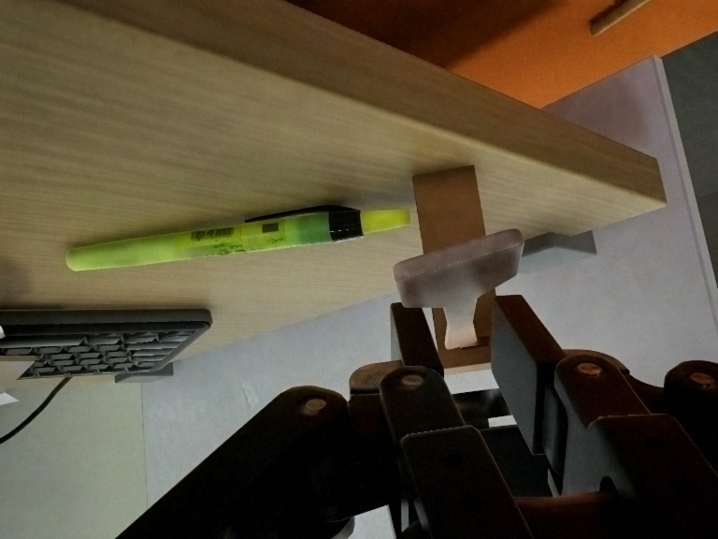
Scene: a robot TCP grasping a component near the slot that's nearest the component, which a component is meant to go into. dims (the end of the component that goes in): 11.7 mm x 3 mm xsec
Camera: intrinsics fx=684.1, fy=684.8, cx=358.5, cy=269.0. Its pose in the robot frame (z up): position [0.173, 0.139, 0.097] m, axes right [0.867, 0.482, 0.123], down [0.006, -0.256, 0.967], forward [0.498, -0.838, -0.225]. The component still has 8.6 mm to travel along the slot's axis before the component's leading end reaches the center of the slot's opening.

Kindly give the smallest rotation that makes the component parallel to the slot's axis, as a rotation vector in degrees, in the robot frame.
[0, 0, 1]
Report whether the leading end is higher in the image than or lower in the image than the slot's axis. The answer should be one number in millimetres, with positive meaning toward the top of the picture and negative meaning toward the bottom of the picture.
-0.7
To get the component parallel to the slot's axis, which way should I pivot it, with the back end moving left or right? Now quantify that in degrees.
left, 1°
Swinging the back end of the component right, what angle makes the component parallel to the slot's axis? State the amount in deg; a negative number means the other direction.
-1
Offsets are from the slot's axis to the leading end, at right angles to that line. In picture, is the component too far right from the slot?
No
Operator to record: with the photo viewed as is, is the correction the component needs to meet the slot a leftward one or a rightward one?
Rightward
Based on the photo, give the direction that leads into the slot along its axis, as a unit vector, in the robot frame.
[0.63, -0.78, 0.00]
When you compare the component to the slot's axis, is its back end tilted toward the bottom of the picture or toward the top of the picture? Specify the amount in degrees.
0°
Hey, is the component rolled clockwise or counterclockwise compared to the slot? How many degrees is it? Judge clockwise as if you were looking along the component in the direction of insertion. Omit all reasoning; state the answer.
counterclockwise, 8°
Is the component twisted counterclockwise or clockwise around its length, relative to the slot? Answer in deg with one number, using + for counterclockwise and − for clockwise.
8
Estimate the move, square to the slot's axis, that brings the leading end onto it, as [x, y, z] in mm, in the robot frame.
[4.0, 3.3, -0.1]
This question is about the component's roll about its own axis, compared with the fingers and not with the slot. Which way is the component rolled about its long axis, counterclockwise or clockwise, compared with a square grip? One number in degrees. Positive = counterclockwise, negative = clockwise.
11
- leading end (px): (460, 342)
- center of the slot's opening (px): (475, 342)
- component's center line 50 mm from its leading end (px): (460, 326)
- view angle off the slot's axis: 6°
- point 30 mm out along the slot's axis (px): (474, 333)
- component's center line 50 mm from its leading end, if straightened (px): (456, 325)
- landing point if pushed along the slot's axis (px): (461, 344)
